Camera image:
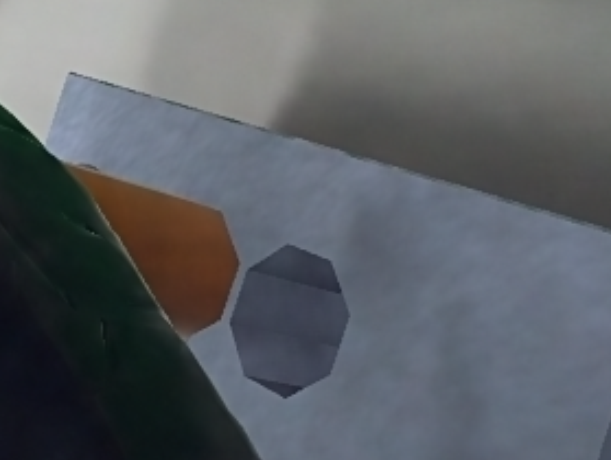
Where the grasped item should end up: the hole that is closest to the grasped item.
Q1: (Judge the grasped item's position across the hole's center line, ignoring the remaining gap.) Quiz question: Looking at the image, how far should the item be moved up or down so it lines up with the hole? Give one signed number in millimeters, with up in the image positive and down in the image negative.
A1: -3 mm
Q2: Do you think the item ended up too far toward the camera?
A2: Yes
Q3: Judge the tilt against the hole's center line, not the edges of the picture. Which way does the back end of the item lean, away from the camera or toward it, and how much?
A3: Toward the camera, 8 degrees.
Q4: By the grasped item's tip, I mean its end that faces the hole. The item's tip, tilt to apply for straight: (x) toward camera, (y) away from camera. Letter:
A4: x
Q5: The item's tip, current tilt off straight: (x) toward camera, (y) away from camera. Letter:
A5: y
